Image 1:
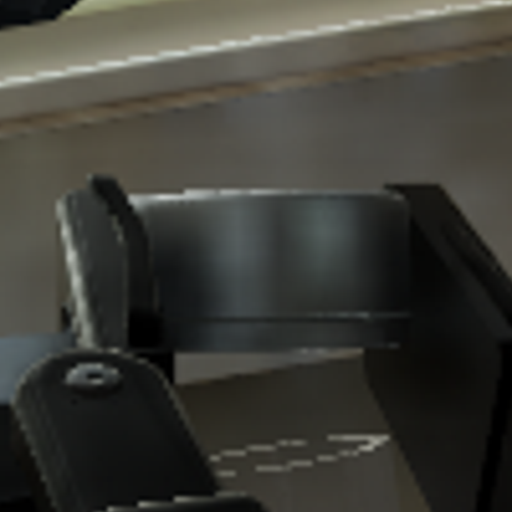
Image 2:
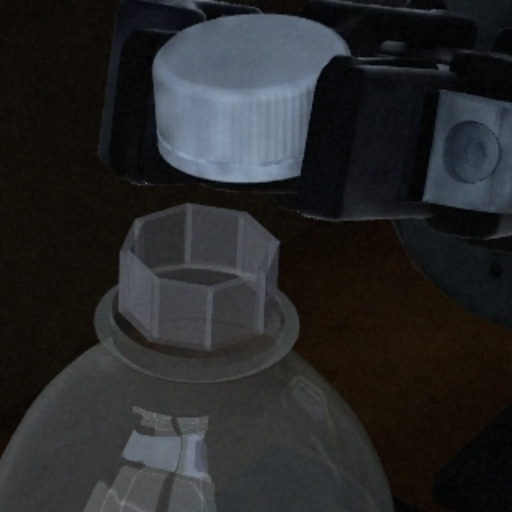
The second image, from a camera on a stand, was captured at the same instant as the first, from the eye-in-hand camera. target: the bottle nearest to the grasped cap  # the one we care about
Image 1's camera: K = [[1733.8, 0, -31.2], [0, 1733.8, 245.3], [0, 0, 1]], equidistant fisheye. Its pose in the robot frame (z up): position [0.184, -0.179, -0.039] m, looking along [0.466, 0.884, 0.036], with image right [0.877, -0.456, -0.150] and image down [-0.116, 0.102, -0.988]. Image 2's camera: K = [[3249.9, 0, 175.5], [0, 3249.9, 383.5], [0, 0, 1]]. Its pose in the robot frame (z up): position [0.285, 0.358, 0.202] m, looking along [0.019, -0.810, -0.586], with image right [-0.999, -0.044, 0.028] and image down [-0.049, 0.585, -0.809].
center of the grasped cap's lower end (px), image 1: (264, 342)
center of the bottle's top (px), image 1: (279, 455)
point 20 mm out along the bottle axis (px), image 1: (250, 264)
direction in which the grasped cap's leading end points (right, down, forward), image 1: [0.02, 1.00, 0.00]
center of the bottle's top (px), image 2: (199, 246)
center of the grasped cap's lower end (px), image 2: (256, 139)
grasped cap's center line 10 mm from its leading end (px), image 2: (252, 76)
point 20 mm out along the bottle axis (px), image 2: (204, 128)
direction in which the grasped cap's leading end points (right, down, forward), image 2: [0.07, 0.86, 0.50]
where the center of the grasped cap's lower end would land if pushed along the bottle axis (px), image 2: (252, 210)
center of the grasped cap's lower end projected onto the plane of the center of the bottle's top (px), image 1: (282, 469)
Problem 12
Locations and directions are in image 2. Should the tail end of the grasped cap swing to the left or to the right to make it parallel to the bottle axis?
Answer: right
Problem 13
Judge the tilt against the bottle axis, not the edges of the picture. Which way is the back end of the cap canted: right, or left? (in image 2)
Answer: It's canted left.
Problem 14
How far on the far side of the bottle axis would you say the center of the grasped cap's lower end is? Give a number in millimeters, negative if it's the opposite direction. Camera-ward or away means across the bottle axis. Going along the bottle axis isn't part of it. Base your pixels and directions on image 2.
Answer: 10.2
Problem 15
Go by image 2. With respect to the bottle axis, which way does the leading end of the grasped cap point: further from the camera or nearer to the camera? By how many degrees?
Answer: nearer, 6°
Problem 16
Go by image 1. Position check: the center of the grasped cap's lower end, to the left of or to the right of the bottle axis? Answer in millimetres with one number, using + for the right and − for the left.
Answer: 0.2
